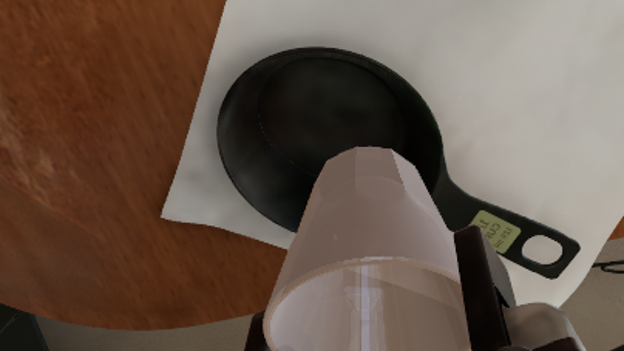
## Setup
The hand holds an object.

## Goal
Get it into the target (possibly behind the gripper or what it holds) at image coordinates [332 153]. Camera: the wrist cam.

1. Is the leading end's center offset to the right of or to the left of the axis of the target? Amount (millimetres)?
right, 13 mm
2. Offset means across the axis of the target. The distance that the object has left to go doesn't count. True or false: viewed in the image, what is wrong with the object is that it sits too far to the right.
True
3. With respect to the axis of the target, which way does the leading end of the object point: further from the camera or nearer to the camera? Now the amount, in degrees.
nearer, 16 deg
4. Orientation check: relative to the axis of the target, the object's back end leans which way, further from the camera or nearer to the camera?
further
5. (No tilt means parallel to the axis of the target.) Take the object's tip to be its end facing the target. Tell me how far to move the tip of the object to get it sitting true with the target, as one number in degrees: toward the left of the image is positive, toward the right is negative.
-2°
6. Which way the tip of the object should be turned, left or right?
It should be turned to the right.
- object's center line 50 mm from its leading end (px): (375, 308)
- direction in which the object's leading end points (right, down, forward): [-0.05, -0.66, 0.75]
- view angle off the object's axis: 42 deg
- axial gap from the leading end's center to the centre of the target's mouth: 31 mm
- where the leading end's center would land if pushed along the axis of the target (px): (365, 150)
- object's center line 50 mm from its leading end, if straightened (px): (370, 272)
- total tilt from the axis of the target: 16 deg
